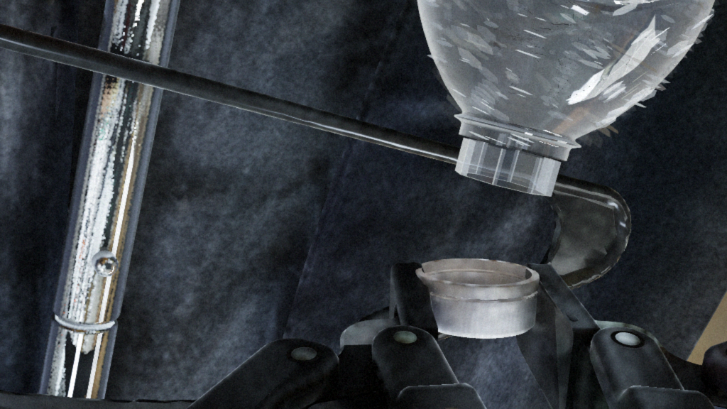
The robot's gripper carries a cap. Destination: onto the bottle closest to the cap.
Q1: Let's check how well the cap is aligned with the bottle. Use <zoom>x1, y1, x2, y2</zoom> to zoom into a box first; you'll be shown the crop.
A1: <zoom>370, 70, 620, 320</zoom>
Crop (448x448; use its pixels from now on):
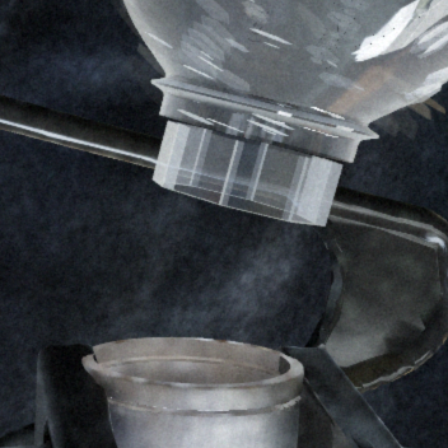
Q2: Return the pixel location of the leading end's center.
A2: (190, 359)
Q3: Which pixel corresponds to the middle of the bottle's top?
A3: (236, 202)
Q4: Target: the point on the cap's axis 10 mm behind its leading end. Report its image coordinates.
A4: (188, 434)
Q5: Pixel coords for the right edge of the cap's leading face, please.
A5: (303, 366)
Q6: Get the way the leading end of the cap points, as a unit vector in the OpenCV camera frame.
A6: [0.01, -0.99, -0.13]
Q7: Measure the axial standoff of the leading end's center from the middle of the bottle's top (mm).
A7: 20.8 mm
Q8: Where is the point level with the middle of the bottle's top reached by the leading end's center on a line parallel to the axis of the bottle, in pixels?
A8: (233, 204)
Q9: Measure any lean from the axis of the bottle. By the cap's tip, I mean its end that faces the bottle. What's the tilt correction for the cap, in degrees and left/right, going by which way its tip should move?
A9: 13° right
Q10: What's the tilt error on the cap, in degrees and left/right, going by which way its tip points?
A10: 13° left
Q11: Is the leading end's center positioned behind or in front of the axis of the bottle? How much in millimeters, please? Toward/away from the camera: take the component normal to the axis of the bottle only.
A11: Unclear from this view: somewhere between 7.0 mm in front and 3.0 mm behind. I'd look again from closer, or from another side.
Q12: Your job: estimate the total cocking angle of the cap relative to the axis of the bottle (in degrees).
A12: 13°
